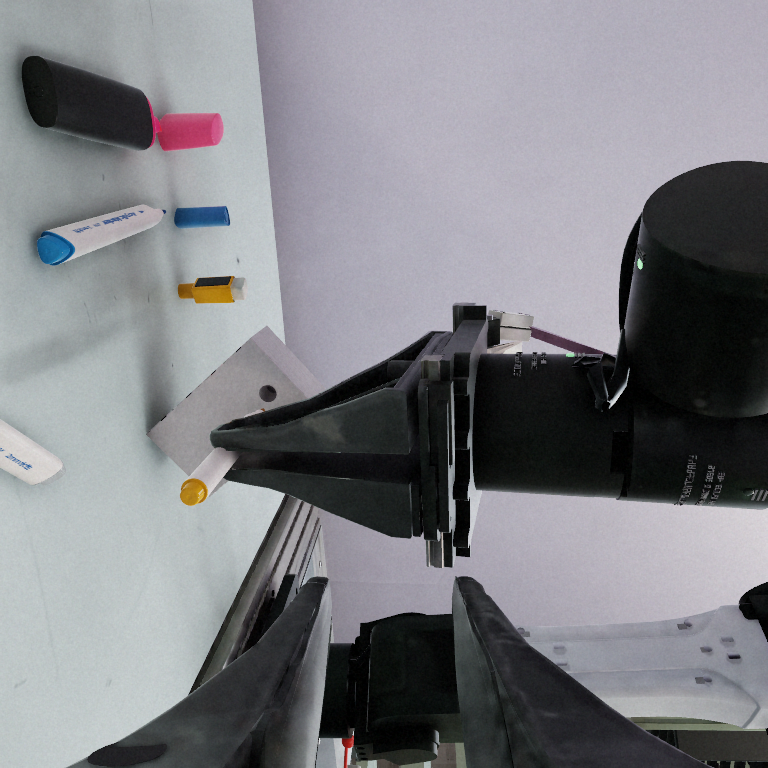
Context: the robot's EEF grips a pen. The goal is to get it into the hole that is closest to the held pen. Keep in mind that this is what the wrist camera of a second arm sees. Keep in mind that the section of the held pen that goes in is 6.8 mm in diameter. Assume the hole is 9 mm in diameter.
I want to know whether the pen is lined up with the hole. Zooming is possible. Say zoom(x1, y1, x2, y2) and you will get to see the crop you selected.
zoom(230, 350, 330, 450)
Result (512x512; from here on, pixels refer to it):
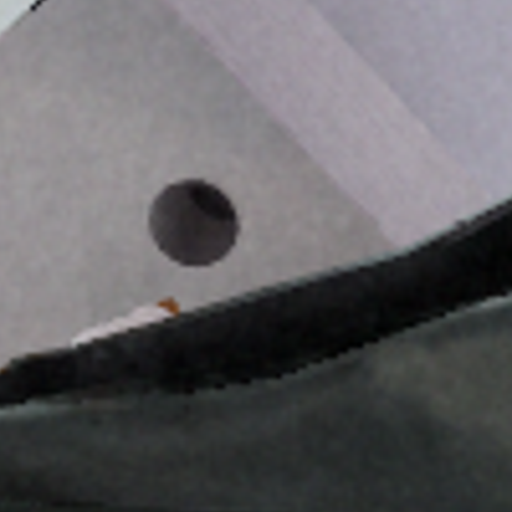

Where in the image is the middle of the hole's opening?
(193, 223)

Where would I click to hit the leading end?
(170, 308)

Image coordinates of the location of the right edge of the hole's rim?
(238, 224)

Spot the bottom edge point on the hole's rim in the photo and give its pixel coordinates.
(196, 267)

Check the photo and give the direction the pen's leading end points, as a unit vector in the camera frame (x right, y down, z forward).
[0.08, -0.28, 0.96]

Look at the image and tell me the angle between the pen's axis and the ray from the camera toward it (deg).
25°

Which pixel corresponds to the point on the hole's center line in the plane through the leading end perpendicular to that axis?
(140, 287)

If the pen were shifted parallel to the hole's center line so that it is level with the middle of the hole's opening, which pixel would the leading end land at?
(221, 242)

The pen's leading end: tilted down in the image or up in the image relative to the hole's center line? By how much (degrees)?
Can't tell exactly from this view: somewhere between 32° up and 13° down. A closer look or another angle would help.

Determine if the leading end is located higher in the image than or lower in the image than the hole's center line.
Lower
